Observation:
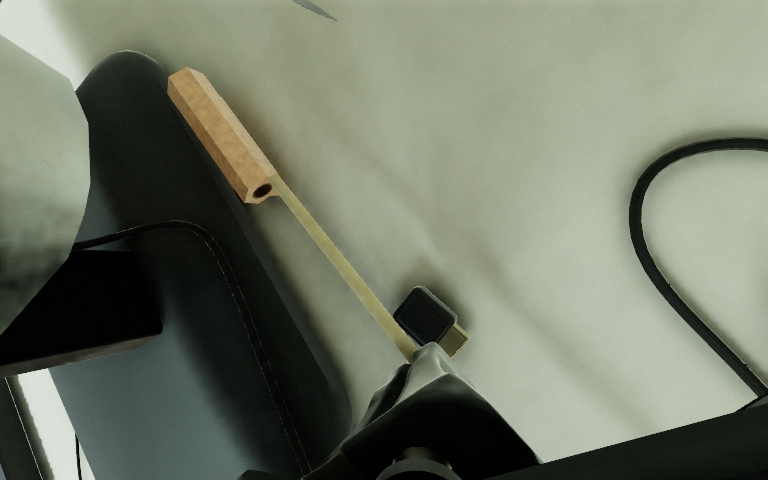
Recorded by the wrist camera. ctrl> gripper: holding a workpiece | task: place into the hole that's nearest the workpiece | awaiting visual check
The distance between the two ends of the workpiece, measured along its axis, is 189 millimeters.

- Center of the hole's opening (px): (262, 190)
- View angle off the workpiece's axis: 57°
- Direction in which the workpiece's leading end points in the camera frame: [-0.62, -0.73, 0.31]
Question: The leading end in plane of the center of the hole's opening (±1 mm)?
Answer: Yes
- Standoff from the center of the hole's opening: 0.7 mm
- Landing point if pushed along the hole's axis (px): (272, 176)
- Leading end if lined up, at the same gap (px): (263, 192)
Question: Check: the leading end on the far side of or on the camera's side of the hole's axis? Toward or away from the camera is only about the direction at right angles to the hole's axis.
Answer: Camera's side
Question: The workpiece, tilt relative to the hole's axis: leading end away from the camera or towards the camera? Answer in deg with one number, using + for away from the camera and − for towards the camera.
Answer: 6
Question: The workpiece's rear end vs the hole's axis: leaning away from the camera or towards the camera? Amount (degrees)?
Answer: 6° towards
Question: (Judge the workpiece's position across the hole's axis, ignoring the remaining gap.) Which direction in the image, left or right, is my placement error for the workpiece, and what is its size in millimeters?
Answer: Right, 6.2 mm
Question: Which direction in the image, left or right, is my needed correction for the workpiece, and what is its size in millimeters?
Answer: Left, 6.2 mm
